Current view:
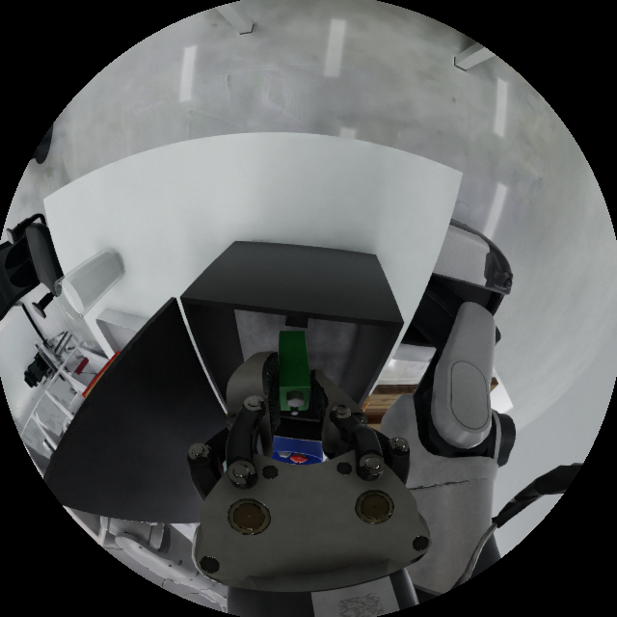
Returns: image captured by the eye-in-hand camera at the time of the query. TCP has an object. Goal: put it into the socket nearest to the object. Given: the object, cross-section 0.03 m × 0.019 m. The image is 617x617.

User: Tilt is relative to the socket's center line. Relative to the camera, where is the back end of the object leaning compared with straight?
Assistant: Toward the camera

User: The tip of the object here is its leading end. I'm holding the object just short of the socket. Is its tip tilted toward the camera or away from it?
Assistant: Away from the camera.

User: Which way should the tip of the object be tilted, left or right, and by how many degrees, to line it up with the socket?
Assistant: Right, 9.8 degrees

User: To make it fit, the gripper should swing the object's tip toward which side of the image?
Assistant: Right

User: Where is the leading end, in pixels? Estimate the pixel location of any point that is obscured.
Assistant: (291, 344)

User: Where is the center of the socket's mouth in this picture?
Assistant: (296, 313)

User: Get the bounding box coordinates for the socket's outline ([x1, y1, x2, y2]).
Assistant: [285, 297, 310, 328]

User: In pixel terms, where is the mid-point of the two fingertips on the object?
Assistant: (293, 374)

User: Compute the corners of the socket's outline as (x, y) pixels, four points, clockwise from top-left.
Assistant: (285, 297), (310, 300), (307, 328), (285, 325)

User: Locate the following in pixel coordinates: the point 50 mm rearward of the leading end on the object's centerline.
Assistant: (294, 400)

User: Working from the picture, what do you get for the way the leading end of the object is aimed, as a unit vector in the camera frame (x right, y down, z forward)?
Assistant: [-0.09, -0.58, 0.81]

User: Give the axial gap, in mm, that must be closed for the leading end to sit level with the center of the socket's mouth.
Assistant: 35.8 mm

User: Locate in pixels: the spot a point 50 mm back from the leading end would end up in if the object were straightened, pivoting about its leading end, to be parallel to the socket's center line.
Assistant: (280, 401)

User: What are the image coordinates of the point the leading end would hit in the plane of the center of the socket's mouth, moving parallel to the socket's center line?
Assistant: (297, 315)
